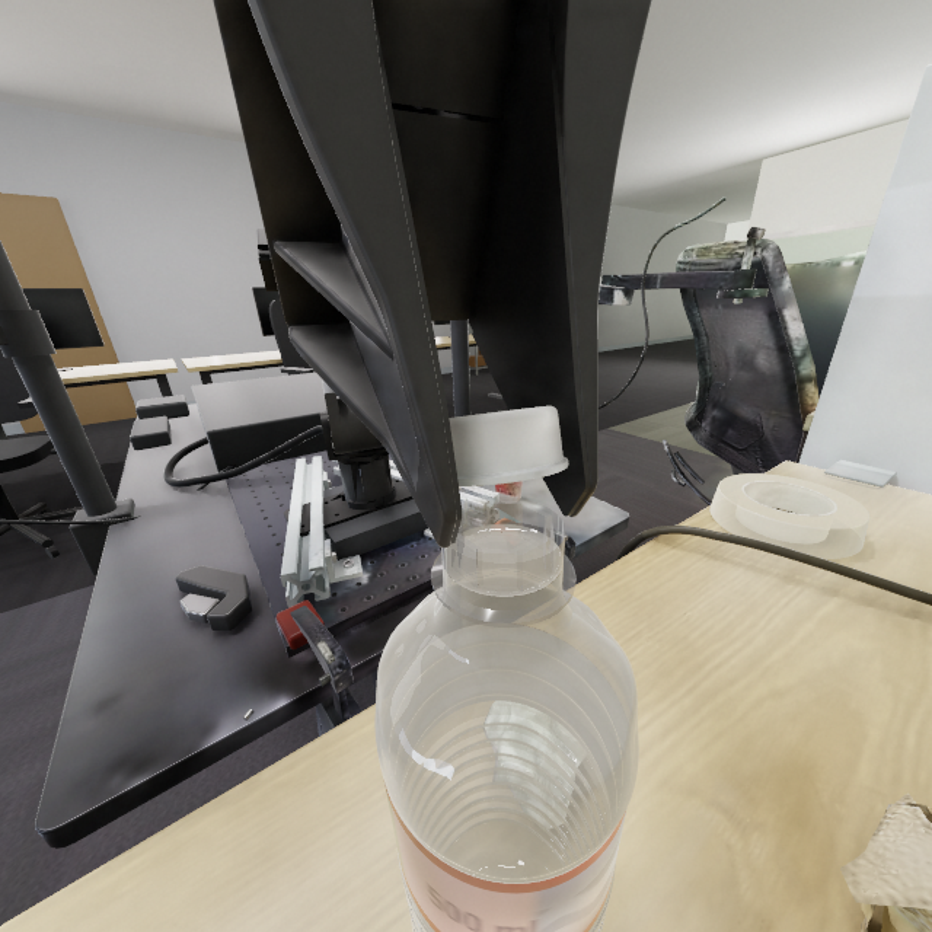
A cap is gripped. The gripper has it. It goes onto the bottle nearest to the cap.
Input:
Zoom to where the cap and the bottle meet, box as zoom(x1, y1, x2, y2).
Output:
zoom(420, 390, 620, 590)
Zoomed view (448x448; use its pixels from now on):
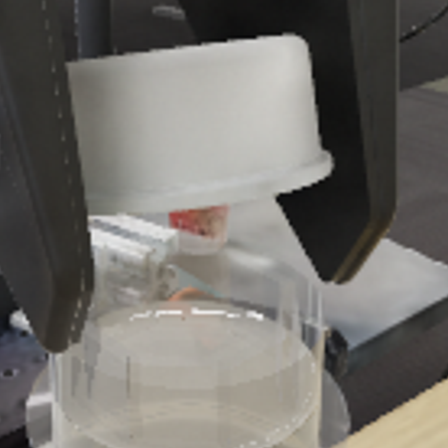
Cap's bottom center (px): [175, 183]
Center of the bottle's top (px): [184, 300]
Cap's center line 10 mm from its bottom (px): [163, 76]
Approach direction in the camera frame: [0.04, 0.92, 0.38]
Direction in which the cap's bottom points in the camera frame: [0.12, 0.98, 0.12]
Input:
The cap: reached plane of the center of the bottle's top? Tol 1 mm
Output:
No
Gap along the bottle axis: 8.9 mm
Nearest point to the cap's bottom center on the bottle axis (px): [184, 211]
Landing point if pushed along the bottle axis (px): [175, 267]
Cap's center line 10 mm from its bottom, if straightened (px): [174, 80]
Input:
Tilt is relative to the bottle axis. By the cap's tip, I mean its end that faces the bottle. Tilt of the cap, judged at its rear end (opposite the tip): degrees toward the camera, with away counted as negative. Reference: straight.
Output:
-15°
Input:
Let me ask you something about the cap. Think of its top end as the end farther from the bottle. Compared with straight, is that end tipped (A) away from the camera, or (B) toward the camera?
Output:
A
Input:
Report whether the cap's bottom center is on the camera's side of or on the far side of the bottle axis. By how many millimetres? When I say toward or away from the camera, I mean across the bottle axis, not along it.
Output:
6.0 mm to the far side
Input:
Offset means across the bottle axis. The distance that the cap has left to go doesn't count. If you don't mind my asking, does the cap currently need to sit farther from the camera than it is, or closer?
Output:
closer
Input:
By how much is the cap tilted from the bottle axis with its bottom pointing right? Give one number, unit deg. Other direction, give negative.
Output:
6
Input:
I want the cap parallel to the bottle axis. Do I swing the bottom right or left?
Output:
Left
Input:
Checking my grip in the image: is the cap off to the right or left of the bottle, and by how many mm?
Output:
Left, 0.8 mm
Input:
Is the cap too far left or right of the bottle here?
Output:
left
